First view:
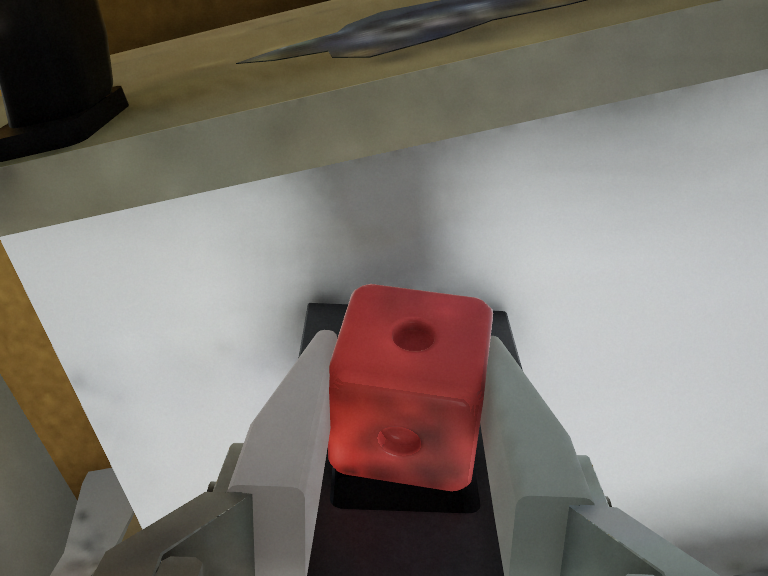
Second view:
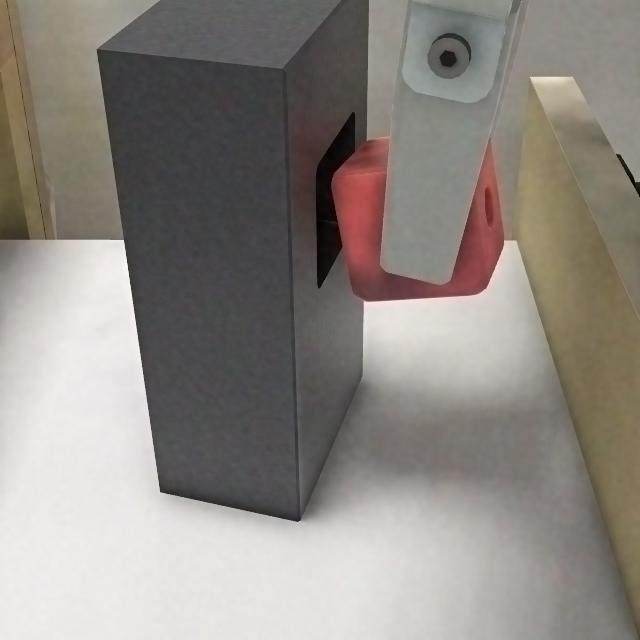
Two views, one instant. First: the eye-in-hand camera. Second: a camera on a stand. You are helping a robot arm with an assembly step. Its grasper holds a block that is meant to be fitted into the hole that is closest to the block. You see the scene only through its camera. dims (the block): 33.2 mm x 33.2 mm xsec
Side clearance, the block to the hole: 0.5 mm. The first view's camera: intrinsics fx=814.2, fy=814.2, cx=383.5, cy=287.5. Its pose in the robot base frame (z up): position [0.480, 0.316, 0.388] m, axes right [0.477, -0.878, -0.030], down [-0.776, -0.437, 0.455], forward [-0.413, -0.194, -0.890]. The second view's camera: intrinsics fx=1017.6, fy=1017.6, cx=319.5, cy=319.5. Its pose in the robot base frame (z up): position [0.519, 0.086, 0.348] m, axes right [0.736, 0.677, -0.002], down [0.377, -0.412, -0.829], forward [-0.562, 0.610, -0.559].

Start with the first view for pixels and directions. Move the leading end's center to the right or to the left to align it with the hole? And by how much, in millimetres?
Left, 0.4 mm
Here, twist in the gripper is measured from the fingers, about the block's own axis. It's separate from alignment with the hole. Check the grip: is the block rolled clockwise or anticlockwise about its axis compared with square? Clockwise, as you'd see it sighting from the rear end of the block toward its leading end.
Clockwise
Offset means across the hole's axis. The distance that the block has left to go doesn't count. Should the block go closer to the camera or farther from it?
Closer
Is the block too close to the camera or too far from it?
Too far
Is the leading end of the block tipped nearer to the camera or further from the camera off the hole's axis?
Further
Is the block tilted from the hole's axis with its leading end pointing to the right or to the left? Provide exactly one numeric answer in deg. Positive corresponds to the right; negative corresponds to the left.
0.7
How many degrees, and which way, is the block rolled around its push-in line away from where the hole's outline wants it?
9.7° clockwise.
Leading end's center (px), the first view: [408, 431]
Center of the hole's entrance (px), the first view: [403, 461]
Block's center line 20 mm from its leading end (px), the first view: [411, 375]
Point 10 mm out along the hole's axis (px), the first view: [406, 428]
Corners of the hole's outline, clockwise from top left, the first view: [336, 416], [467, 421], [481, 514], [328, 508]
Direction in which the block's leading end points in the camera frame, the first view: [-0.02, 0.75, 0.66]
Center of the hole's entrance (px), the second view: [336, 199]
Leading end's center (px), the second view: [357, 219]
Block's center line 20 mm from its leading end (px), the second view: [435, 212]
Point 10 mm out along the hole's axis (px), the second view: [375, 204]
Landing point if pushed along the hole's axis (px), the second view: [335, 216]
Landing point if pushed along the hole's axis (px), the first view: [406, 450]
